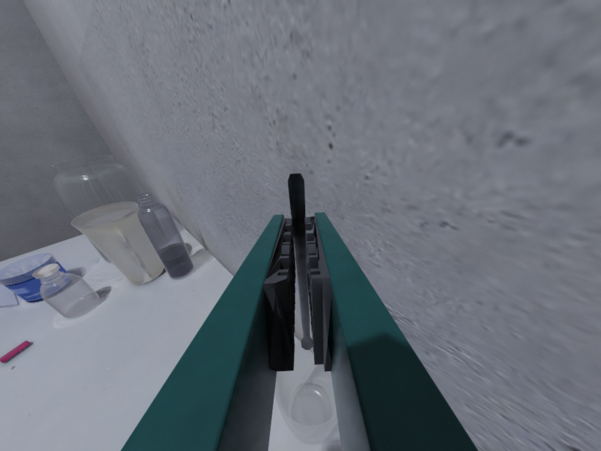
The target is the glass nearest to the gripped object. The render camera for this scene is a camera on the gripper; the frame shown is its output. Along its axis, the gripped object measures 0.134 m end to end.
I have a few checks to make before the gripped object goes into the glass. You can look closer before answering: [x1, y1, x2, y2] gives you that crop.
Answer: [220, 261, 410, 451]
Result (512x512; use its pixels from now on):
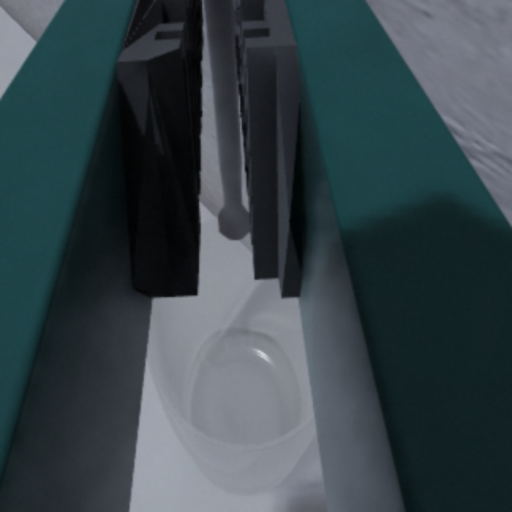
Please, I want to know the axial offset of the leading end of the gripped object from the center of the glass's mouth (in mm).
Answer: 64.4
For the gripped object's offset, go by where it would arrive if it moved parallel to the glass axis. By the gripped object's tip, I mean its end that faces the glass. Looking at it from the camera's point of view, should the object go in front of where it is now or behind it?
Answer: behind
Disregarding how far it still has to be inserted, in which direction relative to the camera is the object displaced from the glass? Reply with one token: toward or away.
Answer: toward
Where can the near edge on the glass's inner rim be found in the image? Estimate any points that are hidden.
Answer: (249, 445)
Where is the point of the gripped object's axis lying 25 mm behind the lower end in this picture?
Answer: (232, 192)
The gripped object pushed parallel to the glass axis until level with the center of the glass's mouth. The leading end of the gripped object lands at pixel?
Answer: (240, 332)
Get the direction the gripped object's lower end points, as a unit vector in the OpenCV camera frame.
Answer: [0.05, 0.82, 0.57]
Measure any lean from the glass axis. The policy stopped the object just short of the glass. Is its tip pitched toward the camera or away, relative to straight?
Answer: Its tip is pitched away from the camera.
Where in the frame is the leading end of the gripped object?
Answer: (235, 238)
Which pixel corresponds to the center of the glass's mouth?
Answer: (242, 312)
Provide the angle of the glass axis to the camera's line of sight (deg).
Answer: 19
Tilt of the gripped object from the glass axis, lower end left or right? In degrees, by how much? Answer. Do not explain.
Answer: 0°
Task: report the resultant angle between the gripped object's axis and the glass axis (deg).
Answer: 2
